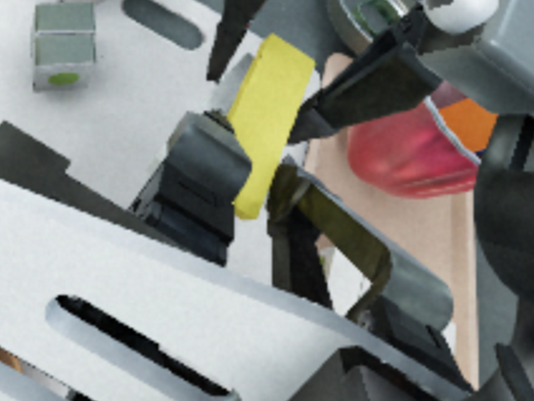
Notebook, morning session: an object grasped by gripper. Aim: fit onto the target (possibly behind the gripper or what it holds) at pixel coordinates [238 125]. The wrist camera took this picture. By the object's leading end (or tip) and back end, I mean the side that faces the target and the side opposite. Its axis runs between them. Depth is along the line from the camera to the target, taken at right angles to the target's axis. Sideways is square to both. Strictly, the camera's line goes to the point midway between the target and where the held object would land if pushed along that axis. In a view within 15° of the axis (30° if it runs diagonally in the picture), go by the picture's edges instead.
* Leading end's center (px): (254, 122)
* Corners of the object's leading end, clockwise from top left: (261, 40), (304, 69), (246, 223), (191, 189)
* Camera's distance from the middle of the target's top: 22.2 cm
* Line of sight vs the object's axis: 31°
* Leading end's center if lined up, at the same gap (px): (247, 117)
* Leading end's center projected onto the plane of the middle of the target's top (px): (245, 130)

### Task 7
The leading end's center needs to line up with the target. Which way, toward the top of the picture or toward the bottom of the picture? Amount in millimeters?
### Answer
Up, 3.4 mm

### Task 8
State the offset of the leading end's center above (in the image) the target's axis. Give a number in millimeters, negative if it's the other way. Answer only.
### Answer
-3.4

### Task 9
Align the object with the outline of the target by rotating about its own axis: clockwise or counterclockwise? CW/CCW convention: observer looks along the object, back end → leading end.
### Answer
Clockwise

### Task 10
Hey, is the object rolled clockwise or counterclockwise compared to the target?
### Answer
Counterclockwise

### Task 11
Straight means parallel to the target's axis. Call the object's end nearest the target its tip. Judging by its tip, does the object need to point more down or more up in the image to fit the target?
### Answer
down

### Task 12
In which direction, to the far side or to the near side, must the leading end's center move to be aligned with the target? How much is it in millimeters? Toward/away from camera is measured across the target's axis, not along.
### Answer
Near side, 1.3 mm

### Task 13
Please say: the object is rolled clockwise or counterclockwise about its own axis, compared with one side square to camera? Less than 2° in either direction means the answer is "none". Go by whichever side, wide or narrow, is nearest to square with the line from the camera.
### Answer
Counterclockwise
